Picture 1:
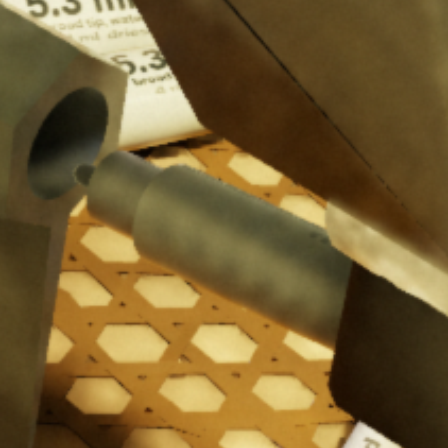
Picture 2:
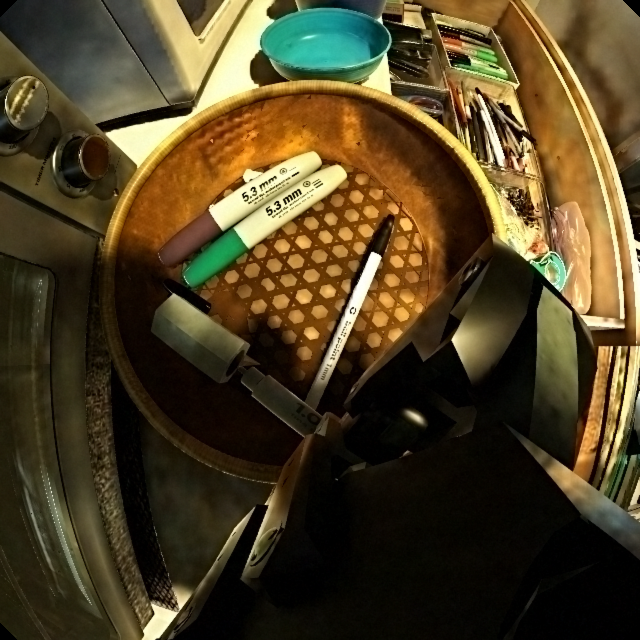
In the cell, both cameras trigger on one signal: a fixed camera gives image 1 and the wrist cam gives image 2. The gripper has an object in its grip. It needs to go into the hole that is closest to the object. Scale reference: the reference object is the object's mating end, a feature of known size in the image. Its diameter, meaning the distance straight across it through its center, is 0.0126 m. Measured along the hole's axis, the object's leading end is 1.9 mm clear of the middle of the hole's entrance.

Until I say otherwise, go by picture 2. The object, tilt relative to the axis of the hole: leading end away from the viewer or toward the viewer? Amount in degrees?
away, 8°
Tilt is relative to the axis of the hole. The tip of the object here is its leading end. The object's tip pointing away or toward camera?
away
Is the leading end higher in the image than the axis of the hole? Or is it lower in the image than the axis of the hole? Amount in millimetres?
lower, 0.4 mm
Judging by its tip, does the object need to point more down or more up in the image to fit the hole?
down
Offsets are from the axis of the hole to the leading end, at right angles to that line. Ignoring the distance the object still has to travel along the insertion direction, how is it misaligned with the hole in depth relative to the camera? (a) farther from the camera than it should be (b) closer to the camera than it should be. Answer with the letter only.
a
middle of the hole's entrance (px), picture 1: [68, 144]
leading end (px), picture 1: [76, 170]
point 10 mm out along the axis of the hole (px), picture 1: [140, 185]
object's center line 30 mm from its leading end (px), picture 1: [284, 271]
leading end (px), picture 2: [239, 367]
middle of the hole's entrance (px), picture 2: [235, 363]
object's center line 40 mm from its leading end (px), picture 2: [307, 423]
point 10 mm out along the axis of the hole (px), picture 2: [253, 375]
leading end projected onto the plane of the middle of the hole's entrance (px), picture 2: [235, 364]
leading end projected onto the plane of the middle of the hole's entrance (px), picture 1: [62, 162]
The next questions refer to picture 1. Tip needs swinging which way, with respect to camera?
Toward the camera.
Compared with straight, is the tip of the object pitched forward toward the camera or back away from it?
The tip is pitched back away from the camera.
